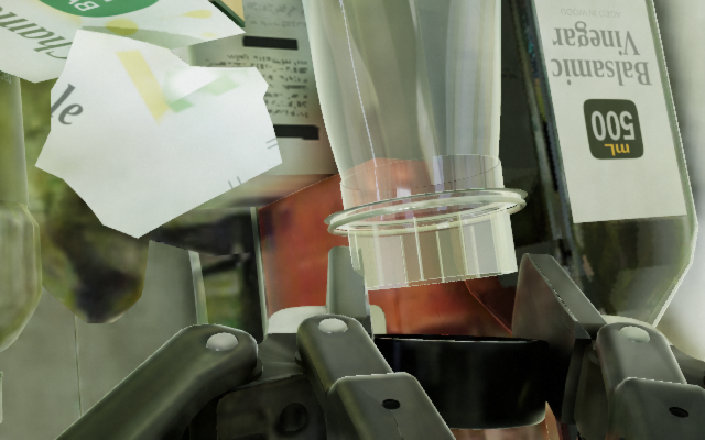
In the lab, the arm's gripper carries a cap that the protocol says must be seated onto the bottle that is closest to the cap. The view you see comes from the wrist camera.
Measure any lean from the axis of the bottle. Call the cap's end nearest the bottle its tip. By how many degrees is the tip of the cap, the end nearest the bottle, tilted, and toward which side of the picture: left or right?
8° to the right
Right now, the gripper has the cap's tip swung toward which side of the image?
Right
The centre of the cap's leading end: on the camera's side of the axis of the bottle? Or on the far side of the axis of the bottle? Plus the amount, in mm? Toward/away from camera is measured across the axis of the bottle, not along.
Can't tell exactly from this view: probably between 26.0 mm to the camera's side and 4.0 mm to the far side. A closer look or another angle would help.
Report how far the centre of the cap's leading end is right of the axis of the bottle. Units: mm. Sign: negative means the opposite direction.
+1.6
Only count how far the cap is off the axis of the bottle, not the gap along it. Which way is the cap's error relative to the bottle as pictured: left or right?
Right
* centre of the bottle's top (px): [433, 281]
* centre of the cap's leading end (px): [448, 337]
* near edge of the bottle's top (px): [432, 278]
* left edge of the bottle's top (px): [353, 290]
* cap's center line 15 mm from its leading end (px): [447, 409]
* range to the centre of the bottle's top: 15.6 cm
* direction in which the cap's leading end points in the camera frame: [0.03, -0.99, 0.12]
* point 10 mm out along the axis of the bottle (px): [439, 328]
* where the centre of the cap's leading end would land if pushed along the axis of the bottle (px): [441, 280]
